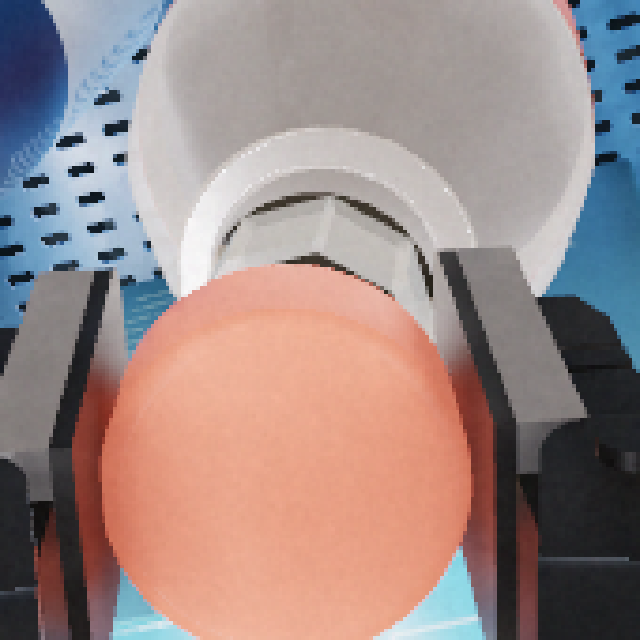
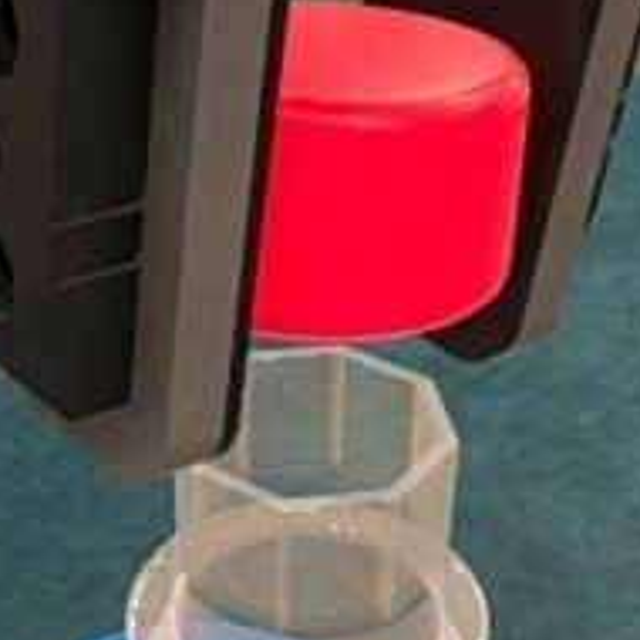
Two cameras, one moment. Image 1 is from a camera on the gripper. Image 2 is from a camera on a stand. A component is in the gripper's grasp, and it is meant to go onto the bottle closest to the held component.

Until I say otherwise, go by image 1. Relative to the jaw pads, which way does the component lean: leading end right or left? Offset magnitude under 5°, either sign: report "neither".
neither

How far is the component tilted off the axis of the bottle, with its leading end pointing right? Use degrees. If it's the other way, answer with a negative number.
-5

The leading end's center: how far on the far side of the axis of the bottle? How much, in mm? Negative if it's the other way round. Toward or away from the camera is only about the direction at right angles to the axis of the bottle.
0

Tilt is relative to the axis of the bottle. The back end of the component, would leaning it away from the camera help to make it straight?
Yes

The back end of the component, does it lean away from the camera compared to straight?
No
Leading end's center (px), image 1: (286, 420)
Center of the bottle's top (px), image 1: (305, 356)
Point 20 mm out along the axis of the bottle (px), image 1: (280, 452)
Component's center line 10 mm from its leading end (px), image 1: (286, 463)
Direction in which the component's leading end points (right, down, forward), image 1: [-0.01, -0.24, 0.97]
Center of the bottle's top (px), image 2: (313, 422)
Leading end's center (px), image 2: (314, 267)
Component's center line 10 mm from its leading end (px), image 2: (321, 138)
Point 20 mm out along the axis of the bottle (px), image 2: (319, 202)
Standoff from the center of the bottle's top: 14 mm
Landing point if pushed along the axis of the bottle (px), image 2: (310, 421)
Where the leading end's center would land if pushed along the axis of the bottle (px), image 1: (304, 354)
